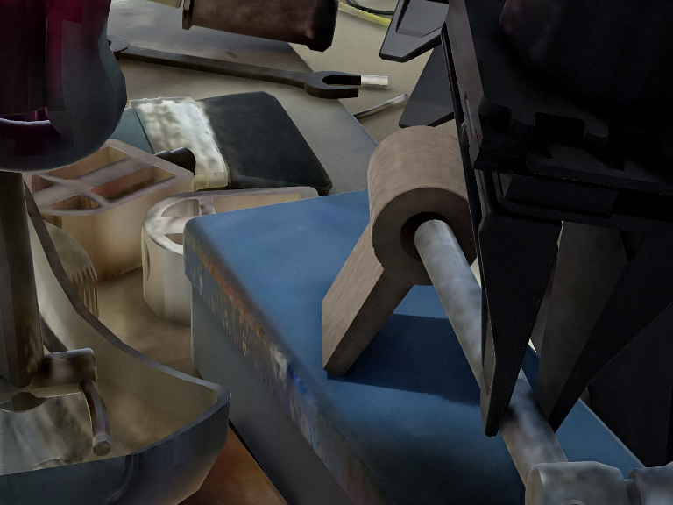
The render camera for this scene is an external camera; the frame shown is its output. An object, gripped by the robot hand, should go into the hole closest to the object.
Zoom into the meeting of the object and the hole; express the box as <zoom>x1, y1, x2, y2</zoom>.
<zoom>340, 130, 520, 310</zoom>
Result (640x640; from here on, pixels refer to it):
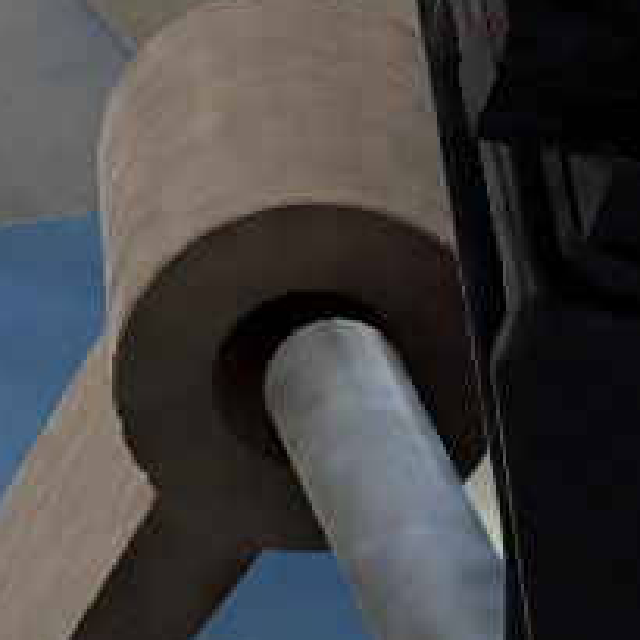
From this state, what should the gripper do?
Swing the object's tail end 7° to the left and 5° away from the viewer, pivoting on its leading end. Move the object 2.0 mm to the left. Then guide it straight in.
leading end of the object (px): (331, 381)
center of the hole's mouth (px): (310, 379)
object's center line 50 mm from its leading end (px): (423, 570)
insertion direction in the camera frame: [-0.02, -0.45, 0.89]
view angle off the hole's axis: 26°
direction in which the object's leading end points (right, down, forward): [-0.13, -0.35, 0.93]
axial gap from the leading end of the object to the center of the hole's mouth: 4.7 mm
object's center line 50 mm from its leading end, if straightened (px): (360, 623)
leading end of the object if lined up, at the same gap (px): (313, 401)
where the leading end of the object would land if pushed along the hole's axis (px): (329, 359)
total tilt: 9°
